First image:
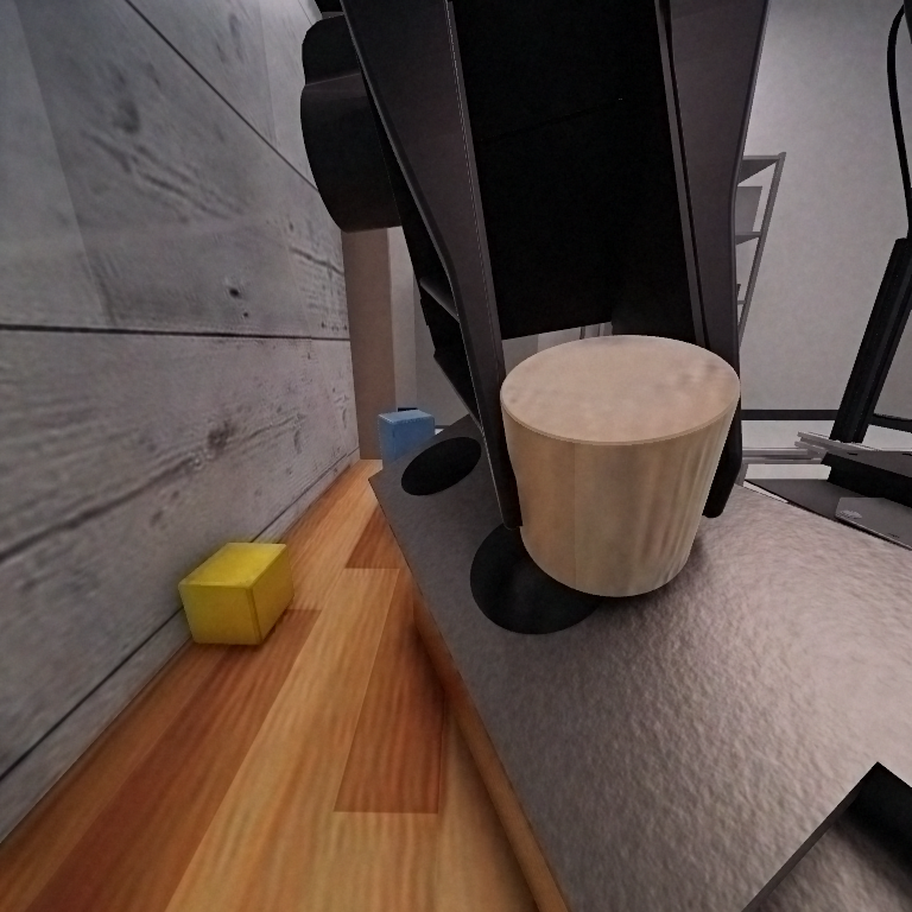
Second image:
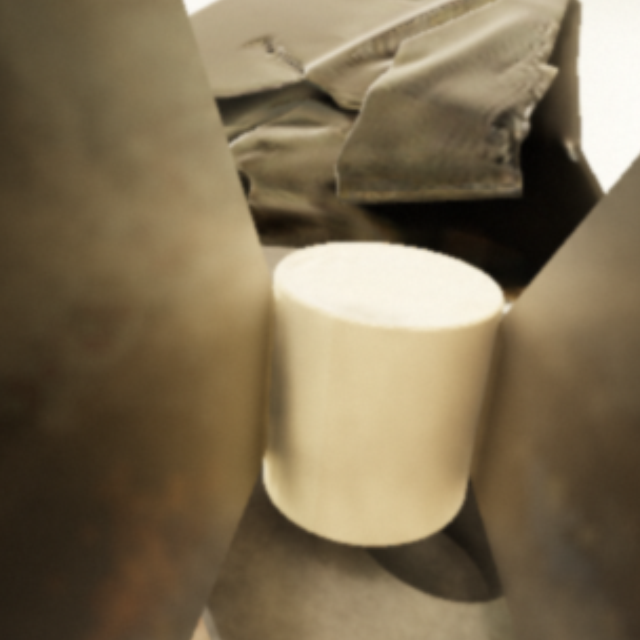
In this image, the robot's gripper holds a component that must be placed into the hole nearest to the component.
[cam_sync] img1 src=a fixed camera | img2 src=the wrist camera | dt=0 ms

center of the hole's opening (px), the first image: [537, 561]
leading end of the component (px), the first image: [598, 525]
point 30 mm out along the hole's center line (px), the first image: [480, 441]
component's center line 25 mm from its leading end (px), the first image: [605, 407]
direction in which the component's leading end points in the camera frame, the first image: [0.21, 0.77, 0.60]
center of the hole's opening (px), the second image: [437, 519]
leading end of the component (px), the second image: [365, 476]
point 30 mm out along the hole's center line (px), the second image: [522, 351]
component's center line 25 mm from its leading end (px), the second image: [386, 311]
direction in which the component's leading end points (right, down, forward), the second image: [-0.12, 0.91, 0.40]
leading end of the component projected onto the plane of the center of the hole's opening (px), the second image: [353, 503]
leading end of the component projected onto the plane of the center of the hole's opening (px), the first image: [604, 543]
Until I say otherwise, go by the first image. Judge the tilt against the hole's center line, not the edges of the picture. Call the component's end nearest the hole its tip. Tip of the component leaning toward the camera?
No
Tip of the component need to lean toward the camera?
Yes
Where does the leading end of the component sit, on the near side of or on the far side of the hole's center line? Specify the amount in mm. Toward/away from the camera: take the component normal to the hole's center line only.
near side, 0.6 mm
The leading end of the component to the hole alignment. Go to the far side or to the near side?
far side
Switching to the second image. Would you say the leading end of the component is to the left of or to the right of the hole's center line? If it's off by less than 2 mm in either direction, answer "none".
left
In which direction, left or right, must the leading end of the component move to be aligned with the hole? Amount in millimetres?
right, 11.9 mm
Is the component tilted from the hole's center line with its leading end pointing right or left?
right
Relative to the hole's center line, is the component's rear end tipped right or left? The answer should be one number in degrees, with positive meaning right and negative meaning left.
-13
